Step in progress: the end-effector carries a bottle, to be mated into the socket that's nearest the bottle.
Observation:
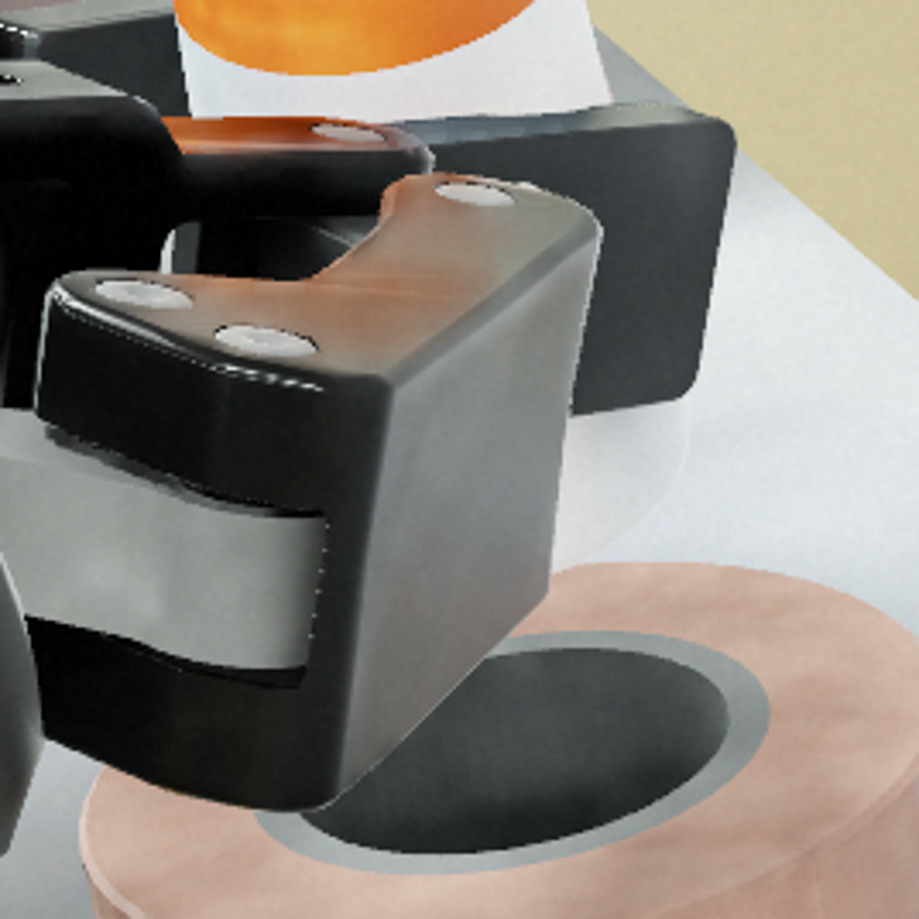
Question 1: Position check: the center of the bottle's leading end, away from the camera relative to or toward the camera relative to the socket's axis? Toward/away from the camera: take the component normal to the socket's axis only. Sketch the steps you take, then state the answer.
Lower end at [473, 471], socket at [508, 748]
Gap along the axis ≈ 23.2 mm
Pushed straight in, it lands at [523, 737]
Its miss has a component of 7.6 px away from the camera
Scale that way ≈ 5.45 px/mm
Offset = 7.6 / 5.45 = 1.4 mm
So: Away
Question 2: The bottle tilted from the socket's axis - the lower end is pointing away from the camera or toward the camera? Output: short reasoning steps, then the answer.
If it were straight, the bottle would be seen about 67° from end-on
It's seen about 55° from end-on
Its upper end leans 67 - 55 = 12° toward the camera, so its lower end points away from the camera
So: Away
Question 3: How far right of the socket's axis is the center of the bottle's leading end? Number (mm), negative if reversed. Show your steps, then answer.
Lower end at [473, 471], socket at [508, 748]
Gap along the axis ≈ 23.2 mm
Pushed straight in, it lands at [523, 737]
Its miss has a component of 16.6 px right
Scale that way ≈ 12.68 px/mm
Offset = 16.6 / 12.68 = 1.3 mm
So: 1.3
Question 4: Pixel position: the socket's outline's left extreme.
[288, 789]
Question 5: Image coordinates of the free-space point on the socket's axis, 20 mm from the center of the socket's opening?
[464, 518]
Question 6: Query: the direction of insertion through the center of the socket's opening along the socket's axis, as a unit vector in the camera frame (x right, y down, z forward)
[0.17, 0.90, 0.41]
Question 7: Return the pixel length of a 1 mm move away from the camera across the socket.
5.5
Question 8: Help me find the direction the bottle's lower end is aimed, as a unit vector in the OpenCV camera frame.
[0.16, 0.78, 0.60]
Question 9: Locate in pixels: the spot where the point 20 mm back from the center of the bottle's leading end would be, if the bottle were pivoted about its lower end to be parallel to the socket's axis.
[428, 232]
